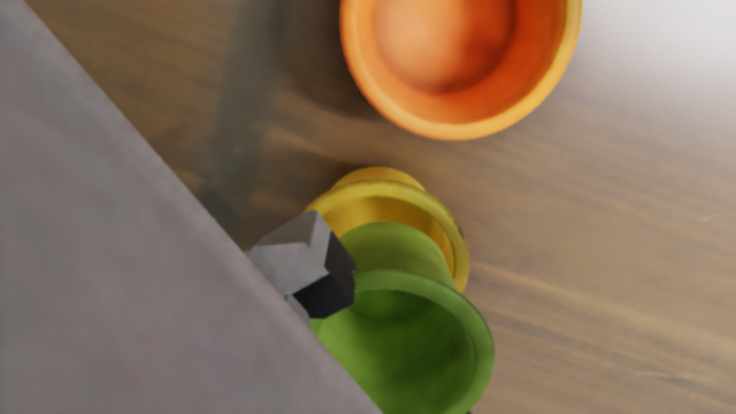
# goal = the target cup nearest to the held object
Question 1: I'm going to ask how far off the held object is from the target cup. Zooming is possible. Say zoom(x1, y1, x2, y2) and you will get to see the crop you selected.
zoom(190, 110, 480, 400)
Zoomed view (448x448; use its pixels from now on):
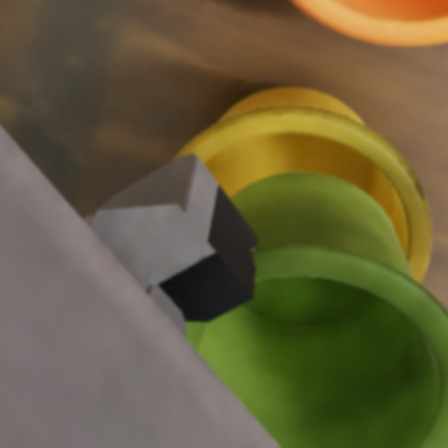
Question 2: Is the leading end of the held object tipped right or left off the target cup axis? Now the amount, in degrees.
right, 1°
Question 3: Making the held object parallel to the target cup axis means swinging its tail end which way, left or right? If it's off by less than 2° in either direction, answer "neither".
neither
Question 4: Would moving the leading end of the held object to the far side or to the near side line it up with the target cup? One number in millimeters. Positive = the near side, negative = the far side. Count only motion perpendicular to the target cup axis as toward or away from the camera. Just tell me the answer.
-0.1
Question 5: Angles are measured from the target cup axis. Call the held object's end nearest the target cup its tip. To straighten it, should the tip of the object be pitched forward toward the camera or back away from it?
The tip should be pitched back away from the camera.
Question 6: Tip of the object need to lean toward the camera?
No
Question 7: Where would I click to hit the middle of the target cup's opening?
[288, 245]
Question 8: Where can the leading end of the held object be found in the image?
[301, 253]
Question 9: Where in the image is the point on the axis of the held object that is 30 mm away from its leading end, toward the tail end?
[299, 360]
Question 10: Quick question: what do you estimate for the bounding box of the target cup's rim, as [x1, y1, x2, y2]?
[169, 133, 409, 346]
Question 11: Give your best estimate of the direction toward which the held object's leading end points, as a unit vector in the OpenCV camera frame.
[0.04, -0.43, 0.90]
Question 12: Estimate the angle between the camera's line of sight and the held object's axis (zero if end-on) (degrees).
33°
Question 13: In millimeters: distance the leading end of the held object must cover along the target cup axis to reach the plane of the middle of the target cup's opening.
3.3 mm
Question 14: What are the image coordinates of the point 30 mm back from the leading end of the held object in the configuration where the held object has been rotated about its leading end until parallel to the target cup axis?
[302, 349]
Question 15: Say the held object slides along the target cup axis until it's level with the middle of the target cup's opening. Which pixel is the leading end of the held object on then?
[300, 245]
